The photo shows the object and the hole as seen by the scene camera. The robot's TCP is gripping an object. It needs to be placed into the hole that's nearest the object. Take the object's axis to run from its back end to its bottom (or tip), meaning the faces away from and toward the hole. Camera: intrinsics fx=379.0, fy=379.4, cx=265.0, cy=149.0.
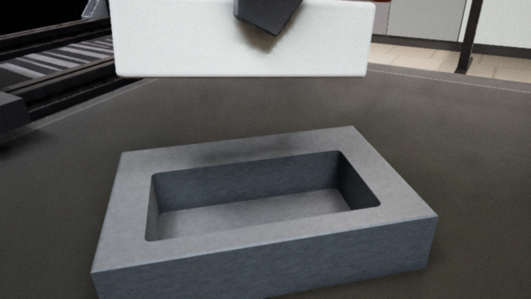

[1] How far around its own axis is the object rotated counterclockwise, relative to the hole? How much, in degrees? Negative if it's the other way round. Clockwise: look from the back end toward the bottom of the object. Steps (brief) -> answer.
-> Across its bottom, its midline runs from [122, 67] to [343, 68]
Matched to the hole, that would run from [122, 66] to [344, 69]
So it's rolled about 2° counterclockwise
Answer: 2
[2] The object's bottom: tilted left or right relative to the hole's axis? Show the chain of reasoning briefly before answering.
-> Bottom at [240, 68]
10 mm back along its center line: [241, 34]
If it were straight, that would be at [238, 35]
The difference has a component of 2.8 px right
At about 3.34 px/mm, that's 2.8 / 3.34 = 0.8 mm
Its back end leans asin(0.8 / 10) = 5° that way, so its bottom points left
Answer: Left
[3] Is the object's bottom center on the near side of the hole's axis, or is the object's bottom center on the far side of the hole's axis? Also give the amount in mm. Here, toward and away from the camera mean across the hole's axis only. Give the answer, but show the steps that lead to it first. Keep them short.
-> Bottom at [240, 68], hole at [258, 188]
Gap along the axis ≈ 39.0 mm
Pushed straight in, it lands at [246, 173]
Its miss has a component of 15.4 px to the far side
Scale that way ≈ 1.59 px/mm
Offset = 15.4 / 1.59 = 9.7 mm
Answer: Far side, 9.7 mm
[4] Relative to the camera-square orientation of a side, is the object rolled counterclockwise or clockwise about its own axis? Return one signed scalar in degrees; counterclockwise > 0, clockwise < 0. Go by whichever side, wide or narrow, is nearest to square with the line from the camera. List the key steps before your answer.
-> Across its bottom, its midline runs from [122, 67] to [343, 68]
Square to the camera, that would run from [126, 63] to [349, 72]
So it's rolled about 11° counterclockwise
Answer: 11
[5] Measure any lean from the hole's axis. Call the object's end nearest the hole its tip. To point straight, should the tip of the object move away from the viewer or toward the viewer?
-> away
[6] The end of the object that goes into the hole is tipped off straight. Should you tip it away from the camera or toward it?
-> away
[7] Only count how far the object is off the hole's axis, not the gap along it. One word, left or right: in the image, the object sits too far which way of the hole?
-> left
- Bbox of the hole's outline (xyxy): [144, 149, 383, 242]
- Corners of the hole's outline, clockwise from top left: [151, 173], [339, 149], [383, 205], [144, 242]
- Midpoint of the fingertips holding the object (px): [248, 28]
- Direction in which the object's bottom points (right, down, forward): [-0.05, 0.92, 0.38]
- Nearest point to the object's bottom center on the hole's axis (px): [253, 77]
